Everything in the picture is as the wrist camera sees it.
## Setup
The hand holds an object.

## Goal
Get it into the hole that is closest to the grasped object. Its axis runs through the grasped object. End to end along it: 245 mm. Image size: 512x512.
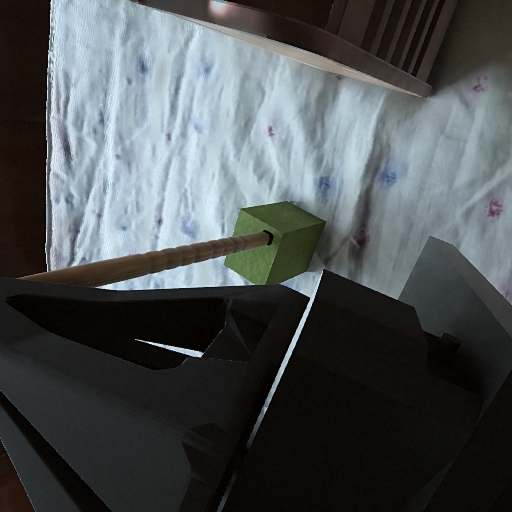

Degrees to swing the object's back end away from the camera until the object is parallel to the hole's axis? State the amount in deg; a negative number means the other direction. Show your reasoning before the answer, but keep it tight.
Leading end at (263, 238)
50 mm back along its center line: (213, 249)
If it were straight, that would be at (202, 255)
The difference has a component of 11.5 px towards the camera
At about 1.62 px/mm, that's 11.5 / 1.62 = 7.1 mm
Its back end leans asin(7.1 / 50) = 8° that way, so its leading end points away from the camera
So: 8
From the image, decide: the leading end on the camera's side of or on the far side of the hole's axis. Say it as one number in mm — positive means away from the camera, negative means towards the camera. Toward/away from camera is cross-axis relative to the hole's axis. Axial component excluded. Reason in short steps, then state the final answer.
Leading end at (263, 238), hole at (267, 237)
Gap along the axis ≈ 3.4 mm
Pushed straight in, it lands at (266, 237)
Its miss has a component of 0.1 px away from the camera
Scale that way ≈ 1.47 px/mm
Offset = 0.1 / 1.47 = 0.1 mm
So: 0.1
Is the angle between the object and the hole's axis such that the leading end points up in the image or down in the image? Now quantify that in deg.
1 degree down
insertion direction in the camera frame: [0.57, -0.19, 0.80]
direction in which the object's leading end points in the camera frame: [0.46, -0.13, 0.88]
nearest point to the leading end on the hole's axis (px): (263, 238)
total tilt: 8 degrees
